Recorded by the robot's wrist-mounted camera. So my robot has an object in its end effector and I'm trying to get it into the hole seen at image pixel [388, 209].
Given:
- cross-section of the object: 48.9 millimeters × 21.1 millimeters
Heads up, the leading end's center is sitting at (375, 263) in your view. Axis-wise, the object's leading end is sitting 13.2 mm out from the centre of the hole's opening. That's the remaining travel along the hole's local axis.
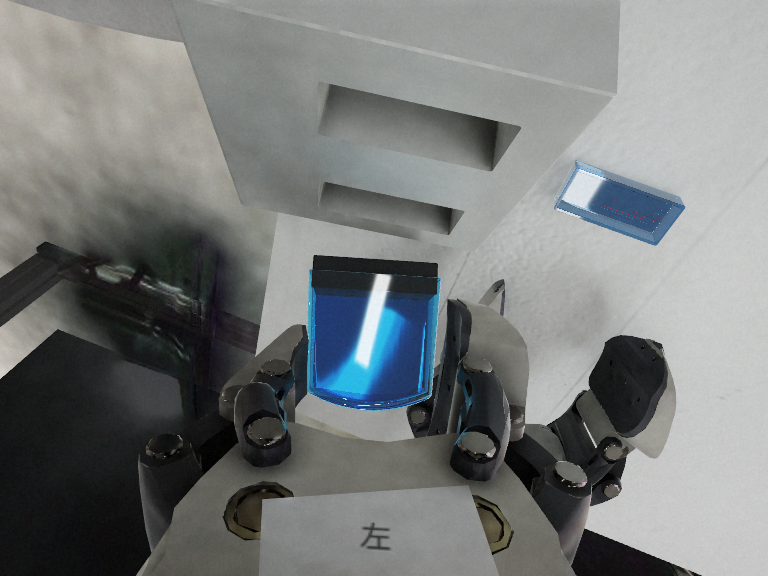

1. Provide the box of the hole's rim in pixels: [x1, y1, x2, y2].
[318, 180, 465, 235]
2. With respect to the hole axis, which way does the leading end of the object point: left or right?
left
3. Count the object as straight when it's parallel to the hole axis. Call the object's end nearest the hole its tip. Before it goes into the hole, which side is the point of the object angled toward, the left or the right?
It's angled toward the left.
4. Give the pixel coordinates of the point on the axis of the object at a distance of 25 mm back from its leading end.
(371, 327)
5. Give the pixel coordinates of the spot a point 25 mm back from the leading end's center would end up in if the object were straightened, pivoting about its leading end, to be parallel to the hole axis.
(363, 325)
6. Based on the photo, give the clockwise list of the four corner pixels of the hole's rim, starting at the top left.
(318, 180), (465, 211), (448, 235), (318, 208)
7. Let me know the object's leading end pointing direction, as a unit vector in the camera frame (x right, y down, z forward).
[0.05, -0.98, 0.19]
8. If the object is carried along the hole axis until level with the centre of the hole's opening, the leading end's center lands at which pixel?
(380, 232)
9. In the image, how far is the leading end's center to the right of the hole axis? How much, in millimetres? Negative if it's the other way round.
-1
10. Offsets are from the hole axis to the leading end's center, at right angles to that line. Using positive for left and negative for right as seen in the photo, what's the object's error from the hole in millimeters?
+1 mm
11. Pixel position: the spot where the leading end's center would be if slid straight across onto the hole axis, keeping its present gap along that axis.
(382, 244)
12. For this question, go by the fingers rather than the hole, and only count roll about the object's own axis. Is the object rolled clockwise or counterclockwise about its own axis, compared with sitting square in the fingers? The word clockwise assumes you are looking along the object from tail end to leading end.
clockwise
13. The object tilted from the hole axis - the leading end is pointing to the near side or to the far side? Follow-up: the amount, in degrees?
5 degrees to the near side
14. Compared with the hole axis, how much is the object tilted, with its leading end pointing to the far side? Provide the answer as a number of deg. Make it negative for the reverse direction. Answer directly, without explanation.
-5
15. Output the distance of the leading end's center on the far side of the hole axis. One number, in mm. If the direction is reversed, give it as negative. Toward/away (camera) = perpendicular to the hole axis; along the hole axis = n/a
21
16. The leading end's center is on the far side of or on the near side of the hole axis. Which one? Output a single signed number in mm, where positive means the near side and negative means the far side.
-21
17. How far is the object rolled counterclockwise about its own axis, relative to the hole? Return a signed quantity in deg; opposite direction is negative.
2
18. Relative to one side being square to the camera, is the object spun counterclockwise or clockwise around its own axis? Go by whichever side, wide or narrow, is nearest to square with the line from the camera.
clockwise
